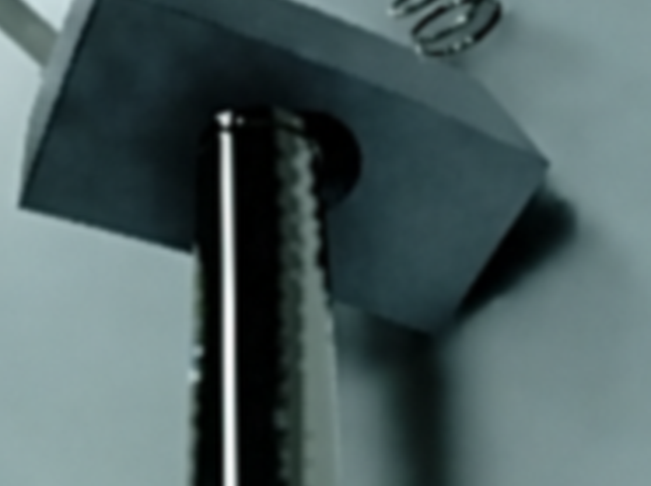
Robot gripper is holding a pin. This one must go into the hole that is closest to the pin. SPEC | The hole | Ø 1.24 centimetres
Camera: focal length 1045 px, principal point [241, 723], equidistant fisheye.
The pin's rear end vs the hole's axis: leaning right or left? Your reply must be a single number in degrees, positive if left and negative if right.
12
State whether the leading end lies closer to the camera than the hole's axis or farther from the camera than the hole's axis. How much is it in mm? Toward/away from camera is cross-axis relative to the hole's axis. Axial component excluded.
4 mm closer
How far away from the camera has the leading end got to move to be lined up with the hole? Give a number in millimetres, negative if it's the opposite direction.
4
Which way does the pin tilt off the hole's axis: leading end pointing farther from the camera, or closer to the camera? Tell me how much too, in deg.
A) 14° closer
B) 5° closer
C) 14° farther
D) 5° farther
A
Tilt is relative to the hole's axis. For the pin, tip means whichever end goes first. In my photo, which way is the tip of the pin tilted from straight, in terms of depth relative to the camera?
Toward the camera
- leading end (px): [259, 149]
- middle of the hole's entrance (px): [301, 165]
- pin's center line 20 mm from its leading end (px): [261, 300]
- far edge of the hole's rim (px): [319, 214]
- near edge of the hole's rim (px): [282, 114]
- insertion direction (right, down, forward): [-0.12, -0.81, 0.57]
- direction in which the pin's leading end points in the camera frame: [0.00, -0.95, 0.30]
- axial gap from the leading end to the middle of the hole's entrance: 3 mm
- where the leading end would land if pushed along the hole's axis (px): [255, 140]
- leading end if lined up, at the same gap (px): [305, 175]
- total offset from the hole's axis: 6 mm
